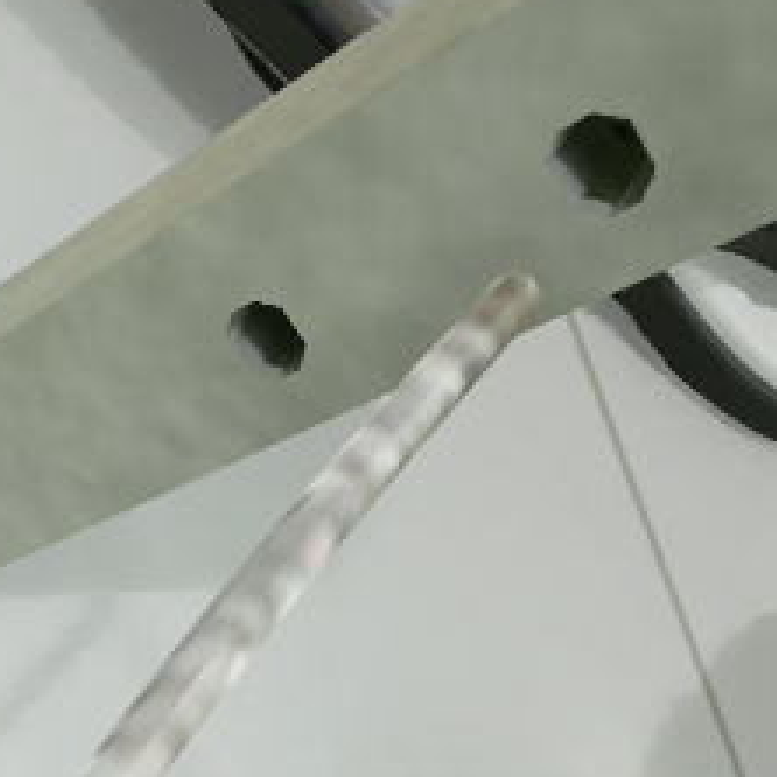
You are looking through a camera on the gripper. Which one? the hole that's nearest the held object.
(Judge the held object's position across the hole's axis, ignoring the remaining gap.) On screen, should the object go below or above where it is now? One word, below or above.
above
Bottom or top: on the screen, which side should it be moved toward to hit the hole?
top
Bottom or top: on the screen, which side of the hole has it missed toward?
bottom
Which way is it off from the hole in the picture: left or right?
Left
